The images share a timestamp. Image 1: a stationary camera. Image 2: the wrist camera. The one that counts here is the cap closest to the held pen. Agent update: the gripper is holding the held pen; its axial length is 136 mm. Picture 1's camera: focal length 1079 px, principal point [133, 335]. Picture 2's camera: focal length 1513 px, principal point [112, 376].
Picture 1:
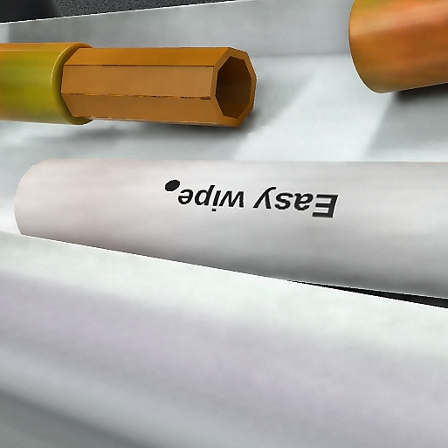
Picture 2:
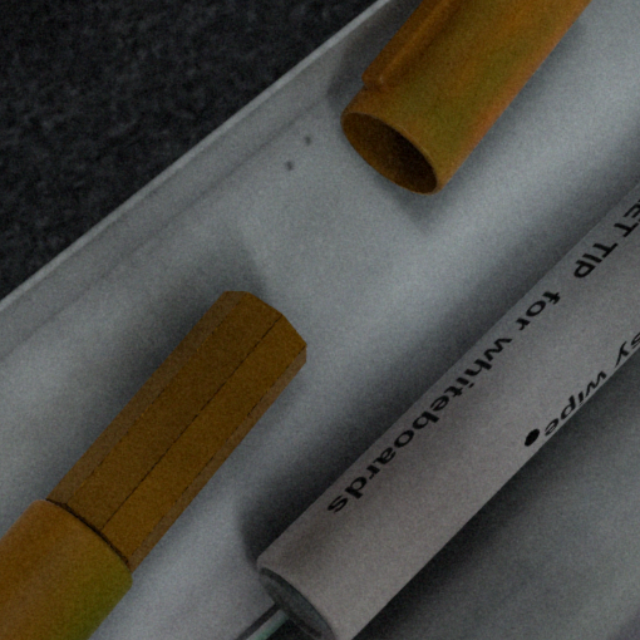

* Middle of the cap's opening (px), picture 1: [375, 40]
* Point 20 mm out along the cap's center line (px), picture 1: [270, 60]

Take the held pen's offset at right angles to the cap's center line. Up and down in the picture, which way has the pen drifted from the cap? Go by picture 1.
Down

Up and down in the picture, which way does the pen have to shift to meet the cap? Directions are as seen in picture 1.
Up
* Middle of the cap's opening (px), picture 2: [389, 153]
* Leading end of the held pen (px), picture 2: [265, 327]

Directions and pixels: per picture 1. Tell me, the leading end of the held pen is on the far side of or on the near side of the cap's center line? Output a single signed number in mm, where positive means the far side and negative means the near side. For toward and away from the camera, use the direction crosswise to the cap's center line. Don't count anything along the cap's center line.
-1.9

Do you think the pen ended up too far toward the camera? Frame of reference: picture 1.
Yes
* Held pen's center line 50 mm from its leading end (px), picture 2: [10, 628]
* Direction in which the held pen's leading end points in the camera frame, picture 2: [0.63, -0.72, 0.29]
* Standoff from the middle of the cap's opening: 27.1 mm
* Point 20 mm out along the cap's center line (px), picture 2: [291, 269]
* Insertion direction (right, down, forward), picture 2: [0.64, -0.75, 0.14]
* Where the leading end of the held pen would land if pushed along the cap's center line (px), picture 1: [372, 63]
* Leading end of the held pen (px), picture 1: [233, 87]
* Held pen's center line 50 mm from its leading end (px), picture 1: [33, 83]
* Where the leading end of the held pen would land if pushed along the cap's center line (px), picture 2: [395, 170]
